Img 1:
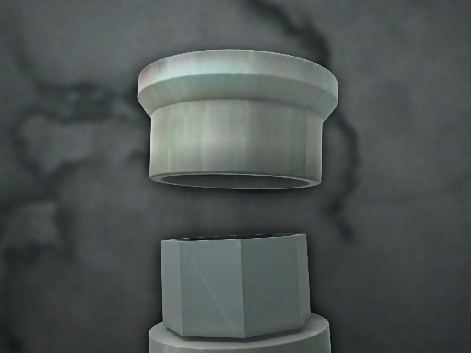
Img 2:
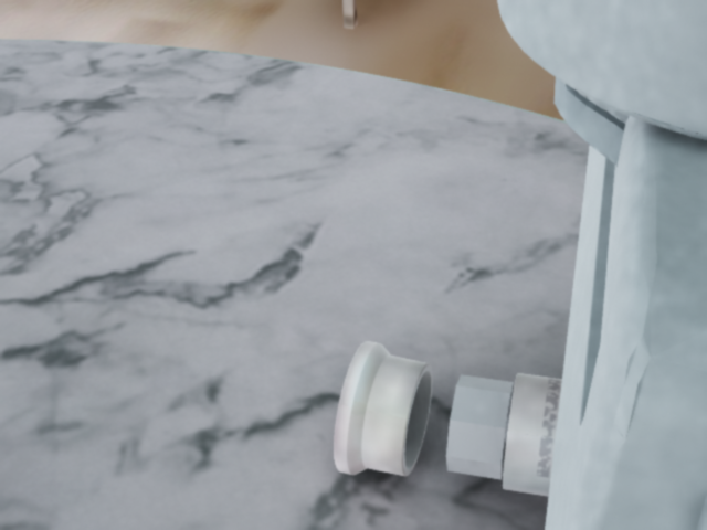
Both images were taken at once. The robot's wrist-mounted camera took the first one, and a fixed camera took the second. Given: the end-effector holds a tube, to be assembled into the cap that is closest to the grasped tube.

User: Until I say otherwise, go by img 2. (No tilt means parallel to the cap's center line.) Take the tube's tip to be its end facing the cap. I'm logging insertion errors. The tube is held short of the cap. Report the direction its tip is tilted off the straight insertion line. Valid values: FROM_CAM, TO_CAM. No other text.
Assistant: TO_CAM
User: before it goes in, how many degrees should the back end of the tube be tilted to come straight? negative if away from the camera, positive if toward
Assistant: +2.9°
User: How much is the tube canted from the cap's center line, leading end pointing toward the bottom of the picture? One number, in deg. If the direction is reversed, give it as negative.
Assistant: 3.5
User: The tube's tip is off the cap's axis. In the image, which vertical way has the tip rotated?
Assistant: Down
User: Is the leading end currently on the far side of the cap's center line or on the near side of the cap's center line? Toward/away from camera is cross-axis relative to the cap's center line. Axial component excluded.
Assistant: near side
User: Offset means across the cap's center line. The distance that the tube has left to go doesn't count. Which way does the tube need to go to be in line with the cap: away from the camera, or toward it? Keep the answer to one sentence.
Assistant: It needs to go away from the camera.
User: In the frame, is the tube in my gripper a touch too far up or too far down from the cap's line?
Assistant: up
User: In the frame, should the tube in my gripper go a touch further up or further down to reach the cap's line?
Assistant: down
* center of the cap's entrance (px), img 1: (235, 182)
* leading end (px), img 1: (234, 236)
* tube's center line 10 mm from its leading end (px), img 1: (237, 298)
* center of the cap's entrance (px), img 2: (418, 419)
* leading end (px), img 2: (453, 422)
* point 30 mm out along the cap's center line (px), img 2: (536, 444)
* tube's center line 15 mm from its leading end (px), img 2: (514, 431)
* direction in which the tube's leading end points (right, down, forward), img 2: [-0.97, -0.12, 0.20]
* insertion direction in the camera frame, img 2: [-0.95, -0.17, 0.26]
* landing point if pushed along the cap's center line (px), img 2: (418, 414)
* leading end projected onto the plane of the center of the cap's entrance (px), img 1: (235, 181)
